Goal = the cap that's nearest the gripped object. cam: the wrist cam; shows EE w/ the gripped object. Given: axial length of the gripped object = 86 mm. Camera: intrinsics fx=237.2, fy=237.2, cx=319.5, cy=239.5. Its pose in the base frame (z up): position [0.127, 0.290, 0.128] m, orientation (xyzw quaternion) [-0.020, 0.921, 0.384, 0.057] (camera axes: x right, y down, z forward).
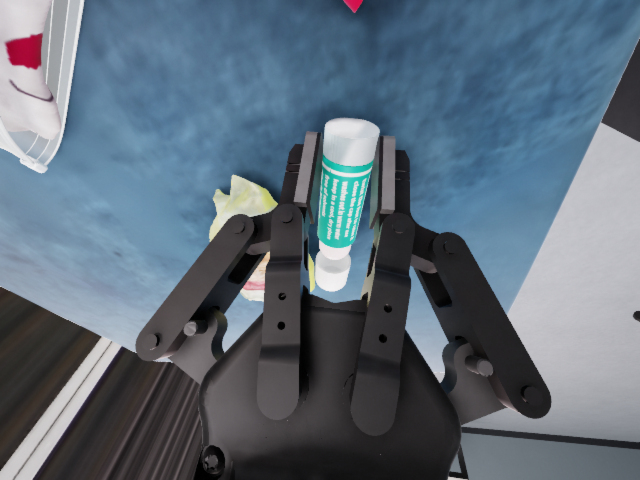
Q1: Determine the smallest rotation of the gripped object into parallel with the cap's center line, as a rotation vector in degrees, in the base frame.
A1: [0, 0, 1]
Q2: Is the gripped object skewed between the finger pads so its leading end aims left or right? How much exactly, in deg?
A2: 3.0 degrees left
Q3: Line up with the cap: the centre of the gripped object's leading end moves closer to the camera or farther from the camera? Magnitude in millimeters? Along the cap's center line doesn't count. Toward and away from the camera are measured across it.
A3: 1.9 mm closer
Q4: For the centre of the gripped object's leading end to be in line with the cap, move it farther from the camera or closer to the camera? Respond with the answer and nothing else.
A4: Closer
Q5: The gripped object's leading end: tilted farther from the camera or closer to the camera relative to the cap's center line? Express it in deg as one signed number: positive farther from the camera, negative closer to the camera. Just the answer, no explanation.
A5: 0.2
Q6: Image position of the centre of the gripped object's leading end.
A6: x=334, y=250
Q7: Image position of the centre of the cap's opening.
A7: x=333, y=259
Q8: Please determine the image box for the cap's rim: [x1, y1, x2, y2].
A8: [318, 248, 348, 271]
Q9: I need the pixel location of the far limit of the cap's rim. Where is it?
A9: x=334, y=248
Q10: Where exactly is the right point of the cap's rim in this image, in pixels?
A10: x=348, y=261
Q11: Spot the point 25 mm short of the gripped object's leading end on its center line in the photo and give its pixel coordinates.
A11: x=337, y=224
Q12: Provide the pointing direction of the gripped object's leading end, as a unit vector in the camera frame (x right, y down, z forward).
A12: [-0.06, 0.70, 0.72]
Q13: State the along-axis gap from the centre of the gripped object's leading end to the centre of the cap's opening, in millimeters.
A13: 8.2
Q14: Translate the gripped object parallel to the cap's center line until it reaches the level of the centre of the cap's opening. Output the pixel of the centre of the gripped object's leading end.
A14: x=333, y=257
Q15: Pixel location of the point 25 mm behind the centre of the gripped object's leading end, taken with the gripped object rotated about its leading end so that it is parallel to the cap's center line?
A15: x=337, y=224
